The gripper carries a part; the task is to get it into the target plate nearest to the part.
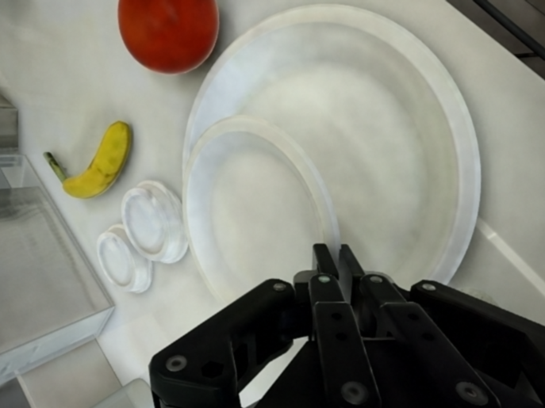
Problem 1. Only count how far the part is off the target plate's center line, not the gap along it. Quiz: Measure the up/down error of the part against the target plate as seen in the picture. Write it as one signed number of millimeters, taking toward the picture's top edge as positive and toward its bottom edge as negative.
-18.5 mm

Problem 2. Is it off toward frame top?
No

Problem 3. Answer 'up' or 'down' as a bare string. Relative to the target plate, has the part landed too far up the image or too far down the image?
down

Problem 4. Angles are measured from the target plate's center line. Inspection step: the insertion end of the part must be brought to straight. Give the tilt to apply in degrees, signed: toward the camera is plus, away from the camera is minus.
-9°

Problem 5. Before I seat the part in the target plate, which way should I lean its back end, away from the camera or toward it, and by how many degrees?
Toward the camera, by 9 degrees.

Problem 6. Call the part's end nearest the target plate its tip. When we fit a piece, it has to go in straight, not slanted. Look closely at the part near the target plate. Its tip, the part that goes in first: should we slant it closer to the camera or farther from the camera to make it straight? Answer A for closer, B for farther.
B

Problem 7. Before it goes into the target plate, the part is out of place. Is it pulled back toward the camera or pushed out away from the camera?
Pushed out

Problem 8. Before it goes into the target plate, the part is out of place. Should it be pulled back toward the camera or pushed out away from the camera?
Pulled back
